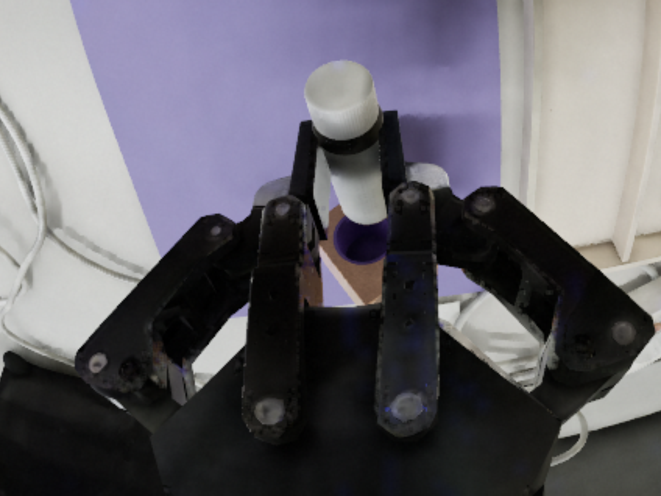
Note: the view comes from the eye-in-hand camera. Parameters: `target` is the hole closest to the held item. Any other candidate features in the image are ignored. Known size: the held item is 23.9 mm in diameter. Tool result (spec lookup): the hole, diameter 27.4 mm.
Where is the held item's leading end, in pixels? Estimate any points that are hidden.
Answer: (368, 201)

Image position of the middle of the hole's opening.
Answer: (363, 236)

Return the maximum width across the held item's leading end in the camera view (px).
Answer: 54 px

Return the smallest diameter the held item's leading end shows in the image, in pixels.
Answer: 47 px

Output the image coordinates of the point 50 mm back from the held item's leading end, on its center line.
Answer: (351, 137)

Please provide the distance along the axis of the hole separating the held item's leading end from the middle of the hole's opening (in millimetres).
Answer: 30.6 mm

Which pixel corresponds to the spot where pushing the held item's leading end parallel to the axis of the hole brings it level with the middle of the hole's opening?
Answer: (375, 231)

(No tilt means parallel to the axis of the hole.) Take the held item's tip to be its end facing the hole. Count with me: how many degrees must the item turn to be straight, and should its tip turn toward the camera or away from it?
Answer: 3 degrees, toward the camera.

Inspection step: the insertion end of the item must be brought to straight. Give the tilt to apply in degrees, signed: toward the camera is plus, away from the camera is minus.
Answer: 3°

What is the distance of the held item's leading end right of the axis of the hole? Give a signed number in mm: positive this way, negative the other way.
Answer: 6.1

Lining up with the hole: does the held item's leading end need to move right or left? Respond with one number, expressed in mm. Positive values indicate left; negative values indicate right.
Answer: 6.1
